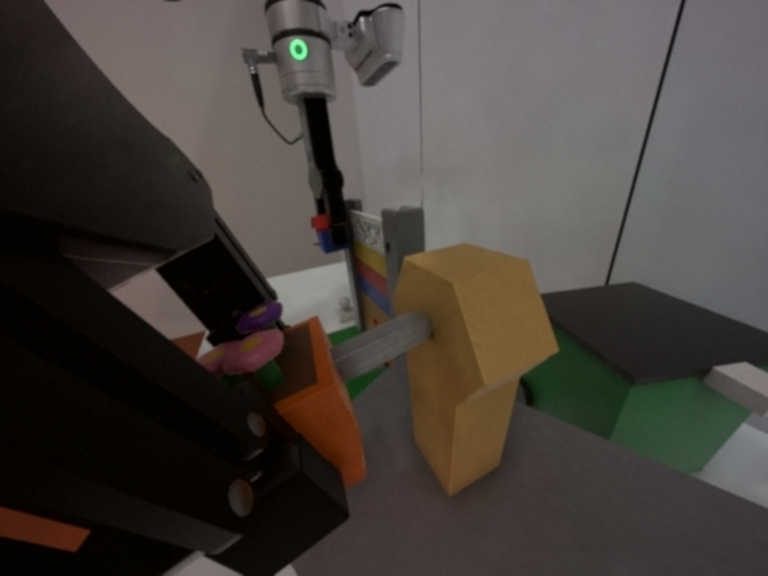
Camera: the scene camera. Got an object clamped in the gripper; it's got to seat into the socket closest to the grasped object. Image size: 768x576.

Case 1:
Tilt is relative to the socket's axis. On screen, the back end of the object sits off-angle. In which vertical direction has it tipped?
Down

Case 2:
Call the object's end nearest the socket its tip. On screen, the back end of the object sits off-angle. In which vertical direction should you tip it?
Up

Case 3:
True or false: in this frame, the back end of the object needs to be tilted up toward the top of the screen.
True

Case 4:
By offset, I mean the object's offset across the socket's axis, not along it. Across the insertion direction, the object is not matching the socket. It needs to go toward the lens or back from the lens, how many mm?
Back from the lens, 8 mm.

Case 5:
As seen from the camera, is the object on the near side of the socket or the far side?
near

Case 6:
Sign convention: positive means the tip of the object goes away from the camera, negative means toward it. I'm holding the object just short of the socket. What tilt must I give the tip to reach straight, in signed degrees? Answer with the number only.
9.6

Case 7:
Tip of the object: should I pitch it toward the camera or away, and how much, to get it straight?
Away, 9.6°

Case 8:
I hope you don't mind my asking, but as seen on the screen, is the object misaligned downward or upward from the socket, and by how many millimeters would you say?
Upward, 3 mm

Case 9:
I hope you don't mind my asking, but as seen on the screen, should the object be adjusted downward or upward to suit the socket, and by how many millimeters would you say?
Downward, 3 mm

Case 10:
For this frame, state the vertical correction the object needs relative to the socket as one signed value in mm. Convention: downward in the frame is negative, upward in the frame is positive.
-3 mm
